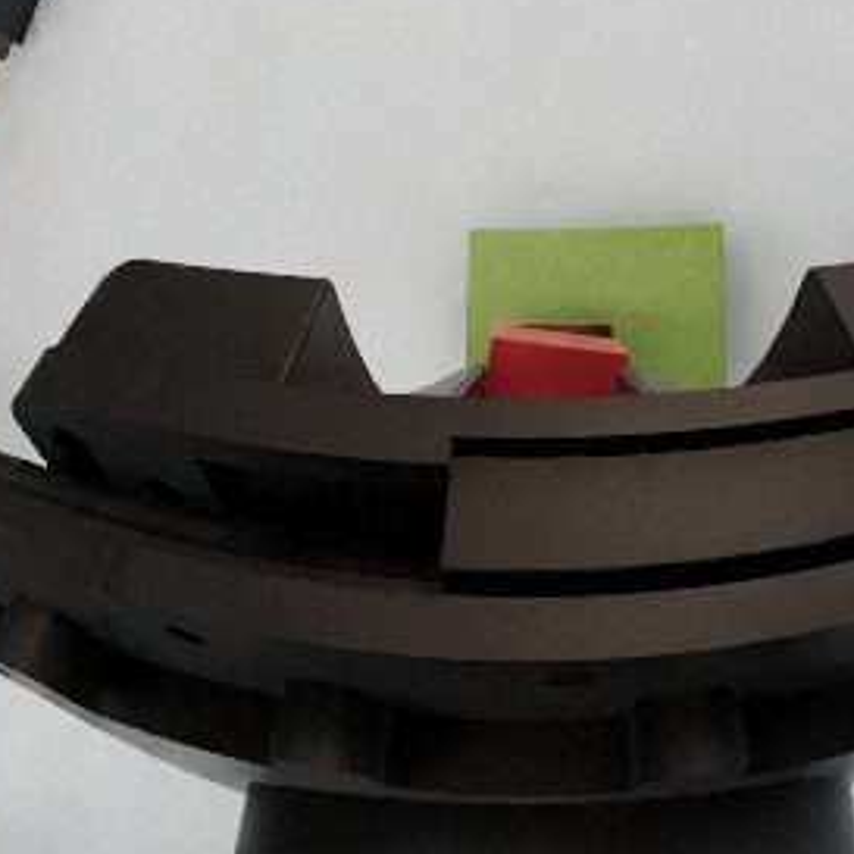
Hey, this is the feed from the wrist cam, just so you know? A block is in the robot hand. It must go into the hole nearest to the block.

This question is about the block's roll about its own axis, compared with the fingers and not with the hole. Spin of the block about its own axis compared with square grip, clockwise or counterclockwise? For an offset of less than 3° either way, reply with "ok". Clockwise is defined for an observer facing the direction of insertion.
clockwise
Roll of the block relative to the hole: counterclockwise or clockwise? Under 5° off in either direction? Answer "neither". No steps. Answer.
clockwise
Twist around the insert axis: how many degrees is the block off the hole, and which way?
8°, clockwise
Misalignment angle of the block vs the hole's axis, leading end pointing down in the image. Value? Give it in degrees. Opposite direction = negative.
-3
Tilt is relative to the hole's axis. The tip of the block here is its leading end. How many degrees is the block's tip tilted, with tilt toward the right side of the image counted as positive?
-8°
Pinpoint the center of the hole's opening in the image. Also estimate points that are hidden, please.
(553, 382)
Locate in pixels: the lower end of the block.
(548, 389)
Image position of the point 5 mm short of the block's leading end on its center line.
(548, 393)
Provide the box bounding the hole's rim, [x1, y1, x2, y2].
[495, 324, 612, 440]
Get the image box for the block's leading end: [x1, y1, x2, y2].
[480, 323, 615, 452]
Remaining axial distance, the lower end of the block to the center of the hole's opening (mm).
Unclear from nearly end-on: roughly 0 to 15 mm. A look from the side would help.
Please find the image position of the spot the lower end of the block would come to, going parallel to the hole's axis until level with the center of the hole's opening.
(554, 383)
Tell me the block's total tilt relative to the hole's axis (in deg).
9
